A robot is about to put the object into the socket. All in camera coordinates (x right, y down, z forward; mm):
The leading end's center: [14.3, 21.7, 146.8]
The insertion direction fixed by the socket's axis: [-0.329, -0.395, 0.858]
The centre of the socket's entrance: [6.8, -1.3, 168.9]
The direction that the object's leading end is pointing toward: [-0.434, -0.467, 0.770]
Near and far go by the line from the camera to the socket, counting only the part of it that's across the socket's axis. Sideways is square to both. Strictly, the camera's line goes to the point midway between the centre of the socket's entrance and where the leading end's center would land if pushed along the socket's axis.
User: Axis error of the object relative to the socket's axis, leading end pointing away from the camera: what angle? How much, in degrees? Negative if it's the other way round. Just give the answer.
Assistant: -9
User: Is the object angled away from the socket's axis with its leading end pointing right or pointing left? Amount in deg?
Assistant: 2 deg left
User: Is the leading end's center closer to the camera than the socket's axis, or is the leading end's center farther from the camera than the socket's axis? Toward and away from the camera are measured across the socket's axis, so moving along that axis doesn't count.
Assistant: Farther
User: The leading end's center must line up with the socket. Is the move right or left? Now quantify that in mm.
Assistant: 9.2 mm right
